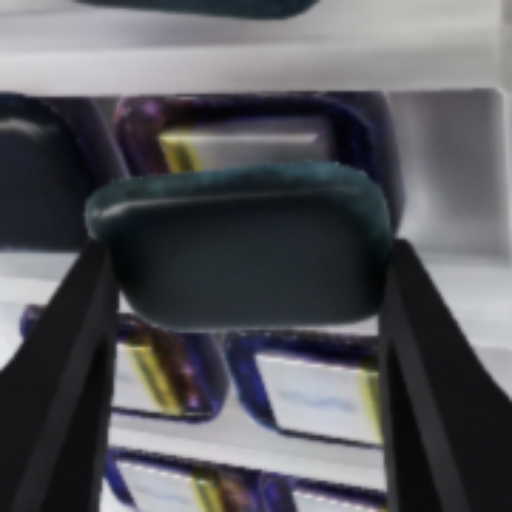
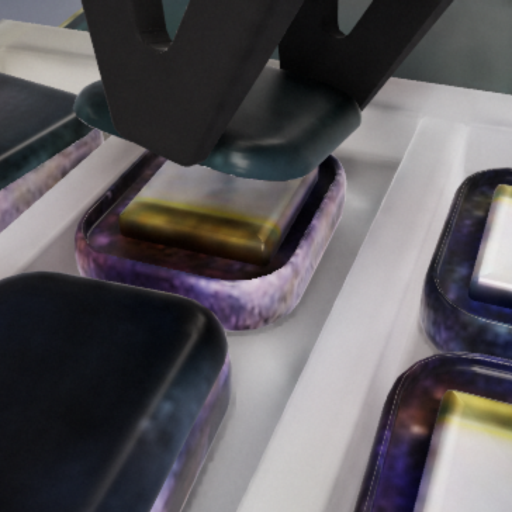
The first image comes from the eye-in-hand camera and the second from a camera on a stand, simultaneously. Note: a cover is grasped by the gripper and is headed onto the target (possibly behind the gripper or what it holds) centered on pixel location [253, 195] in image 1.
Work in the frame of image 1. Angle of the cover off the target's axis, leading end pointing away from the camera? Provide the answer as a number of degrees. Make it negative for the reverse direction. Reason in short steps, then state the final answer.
Leading end at [243, 251]
10 mm back along its center line: [237, 303]
If it were straight, that would be at [223, 298]
The difference has a component of 0.7 px further from the camera
At about 3.97 px/mm, that's 0.7 / 3.97 = 0.2 mm
Its tail end leans asin(0.2 / 10) = 1° that way, so its leading end points nearer to the camera
=> -1
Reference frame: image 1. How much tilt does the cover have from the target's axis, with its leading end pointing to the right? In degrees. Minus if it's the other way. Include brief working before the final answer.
Leading end at [243, 251]
10 mm back along its center line: [237, 303]
If it were straight, that would be at [223, 298]
The difference has a component of 14.6 px to the right
At about 6.59 px/mm, that's 14.6 / 6.59 = 2.2 mm
Its tail end leans asin(2.2 / 10) = 13° that way, so its leading end points to the left
=> -13
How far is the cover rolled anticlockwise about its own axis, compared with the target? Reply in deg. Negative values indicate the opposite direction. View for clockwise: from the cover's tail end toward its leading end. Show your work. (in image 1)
Across its leading end, its midline runs from [107, 261] to [392, 242]
Matched to the target, that would run from [110, 265] to [391, 236]
So it's rolled about 3° clockwise
=> -3
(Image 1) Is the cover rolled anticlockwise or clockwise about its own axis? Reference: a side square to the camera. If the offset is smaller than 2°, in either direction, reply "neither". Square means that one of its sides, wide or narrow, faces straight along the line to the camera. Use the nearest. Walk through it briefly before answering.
Across its leading end, its midline runs from [107, 261] to [392, 242]
Square to the camera, that would run from [99, 236] to [390, 267]
So it's rolled about 16° anticlockwise
=> Anticlockwise
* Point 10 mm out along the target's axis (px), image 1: [235, 236]
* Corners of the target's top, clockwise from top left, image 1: [152, 134], [322, 130], [351, 255], [196, 248]
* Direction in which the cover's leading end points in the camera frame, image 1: [0.13, -0.79, 0.60]
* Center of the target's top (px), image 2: [223, 183]
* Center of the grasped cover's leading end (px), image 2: [229, 113]
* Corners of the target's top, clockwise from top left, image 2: [186, 133], [321, 157], [268, 246], [113, 213]
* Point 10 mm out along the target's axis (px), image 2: [221, 132]
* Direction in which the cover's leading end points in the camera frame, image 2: [-0.20, 0.84, 0.50]
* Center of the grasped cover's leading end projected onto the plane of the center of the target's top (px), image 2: [231, 179]
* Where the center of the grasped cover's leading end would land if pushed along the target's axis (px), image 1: [265, 198]
